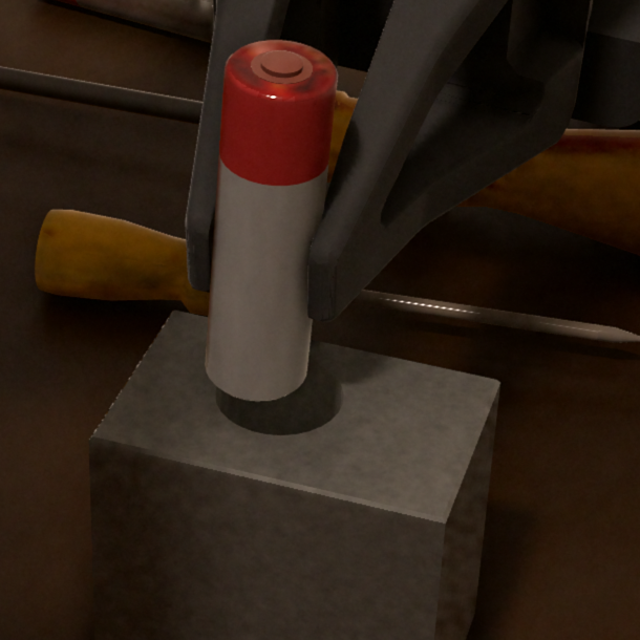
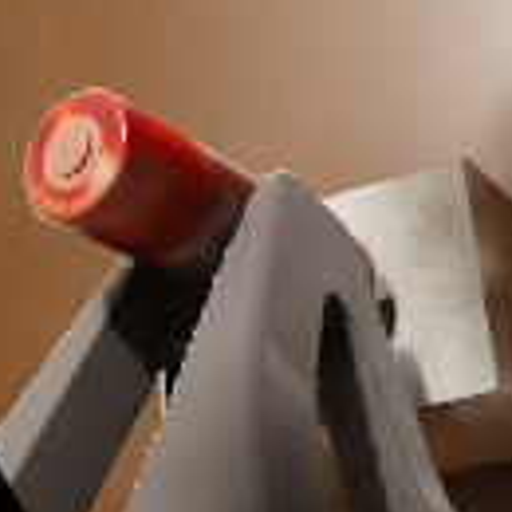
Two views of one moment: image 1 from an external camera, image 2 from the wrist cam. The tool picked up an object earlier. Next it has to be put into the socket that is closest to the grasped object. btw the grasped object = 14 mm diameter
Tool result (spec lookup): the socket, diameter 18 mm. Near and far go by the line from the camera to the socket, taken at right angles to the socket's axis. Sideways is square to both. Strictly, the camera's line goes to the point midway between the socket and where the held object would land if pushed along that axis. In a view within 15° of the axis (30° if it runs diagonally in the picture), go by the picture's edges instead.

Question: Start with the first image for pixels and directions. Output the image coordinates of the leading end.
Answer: (255, 370)

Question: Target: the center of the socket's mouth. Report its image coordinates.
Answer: (279, 394)

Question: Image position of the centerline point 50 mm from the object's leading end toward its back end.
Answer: (282, 61)

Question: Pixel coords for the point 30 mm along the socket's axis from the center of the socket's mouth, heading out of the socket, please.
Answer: (285, 215)

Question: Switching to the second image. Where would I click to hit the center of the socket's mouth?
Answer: (334, 321)

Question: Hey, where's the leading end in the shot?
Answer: (329, 285)

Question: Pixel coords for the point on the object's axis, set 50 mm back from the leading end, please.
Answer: (66, 149)

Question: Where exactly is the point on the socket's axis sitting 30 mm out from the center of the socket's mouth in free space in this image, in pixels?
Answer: (212, 261)

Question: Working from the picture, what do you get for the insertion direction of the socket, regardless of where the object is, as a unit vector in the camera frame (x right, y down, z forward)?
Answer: [0.48, 0.26, 0.84]

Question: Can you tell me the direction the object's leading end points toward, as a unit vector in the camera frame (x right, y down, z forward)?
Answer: [0.54, 0.27, 0.80]

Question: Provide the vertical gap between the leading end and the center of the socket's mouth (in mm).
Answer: 5.7 mm

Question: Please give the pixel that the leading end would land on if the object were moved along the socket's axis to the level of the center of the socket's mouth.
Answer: (349, 295)

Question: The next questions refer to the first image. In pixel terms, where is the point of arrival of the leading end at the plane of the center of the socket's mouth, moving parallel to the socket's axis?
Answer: (255, 402)

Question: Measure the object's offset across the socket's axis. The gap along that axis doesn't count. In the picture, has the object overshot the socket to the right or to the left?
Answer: It has overshot to the left.

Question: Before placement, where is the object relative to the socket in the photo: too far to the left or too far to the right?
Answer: It's too far to the left.

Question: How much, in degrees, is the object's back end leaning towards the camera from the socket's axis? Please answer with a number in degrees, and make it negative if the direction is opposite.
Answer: 3

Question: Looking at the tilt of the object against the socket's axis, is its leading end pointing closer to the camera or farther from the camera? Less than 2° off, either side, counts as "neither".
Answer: farther

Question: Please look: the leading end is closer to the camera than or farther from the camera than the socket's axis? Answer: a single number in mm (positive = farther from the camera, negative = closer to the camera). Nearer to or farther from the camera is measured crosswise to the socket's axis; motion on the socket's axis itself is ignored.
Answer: -2.0

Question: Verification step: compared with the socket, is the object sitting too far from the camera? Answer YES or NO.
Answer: NO

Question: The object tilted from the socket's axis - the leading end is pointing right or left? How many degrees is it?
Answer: left, 3°

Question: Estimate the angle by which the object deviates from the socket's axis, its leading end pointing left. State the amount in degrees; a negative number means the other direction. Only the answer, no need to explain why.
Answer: 3
